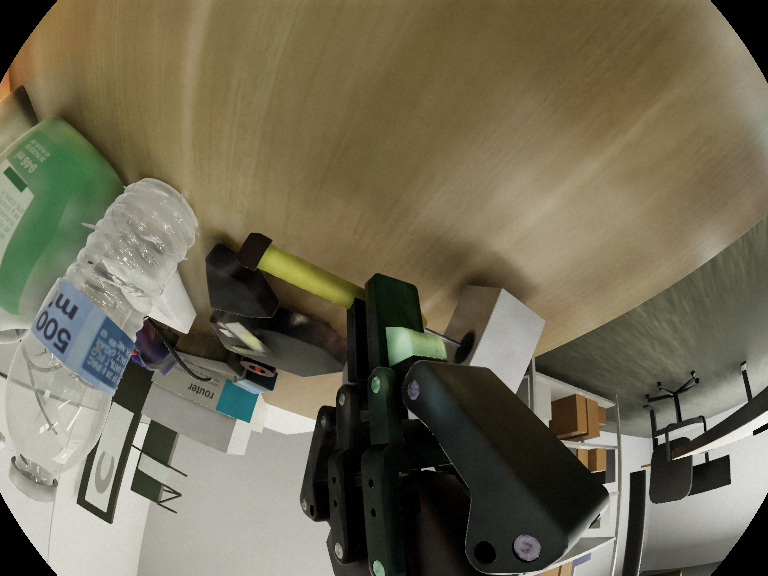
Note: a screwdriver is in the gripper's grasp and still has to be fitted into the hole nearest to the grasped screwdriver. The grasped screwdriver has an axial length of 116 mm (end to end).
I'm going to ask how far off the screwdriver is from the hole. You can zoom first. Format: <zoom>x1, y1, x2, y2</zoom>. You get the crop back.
<zoom>400, 290, 500, 390</zoom>
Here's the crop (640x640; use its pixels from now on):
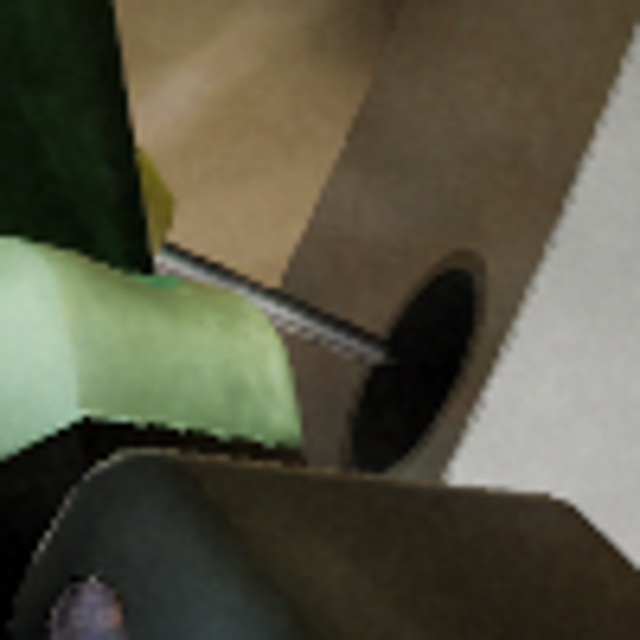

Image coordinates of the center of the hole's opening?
(413, 371)

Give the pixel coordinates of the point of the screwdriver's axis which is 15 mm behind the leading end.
(267, 303)

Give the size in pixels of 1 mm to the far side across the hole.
7.8

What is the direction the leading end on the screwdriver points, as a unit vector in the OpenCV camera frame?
[0.82, 0.41, 0.41]

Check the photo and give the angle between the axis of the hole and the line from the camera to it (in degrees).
50

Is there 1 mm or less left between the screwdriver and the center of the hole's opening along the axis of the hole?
Yes

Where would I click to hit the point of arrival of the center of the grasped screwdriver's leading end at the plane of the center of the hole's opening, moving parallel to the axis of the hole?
(397, 360)

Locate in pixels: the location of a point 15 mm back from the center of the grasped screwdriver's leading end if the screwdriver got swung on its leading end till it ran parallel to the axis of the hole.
(265, 293)

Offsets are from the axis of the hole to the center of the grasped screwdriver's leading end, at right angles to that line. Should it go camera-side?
Yes.

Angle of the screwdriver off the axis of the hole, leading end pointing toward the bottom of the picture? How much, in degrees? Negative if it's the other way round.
-2

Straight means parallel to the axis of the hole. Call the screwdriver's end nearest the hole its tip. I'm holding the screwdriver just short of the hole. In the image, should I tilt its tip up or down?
Down

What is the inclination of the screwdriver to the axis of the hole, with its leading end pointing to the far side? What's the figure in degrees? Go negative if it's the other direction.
3

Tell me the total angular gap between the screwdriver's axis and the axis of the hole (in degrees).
3

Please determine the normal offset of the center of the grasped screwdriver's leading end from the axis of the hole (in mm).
2.6
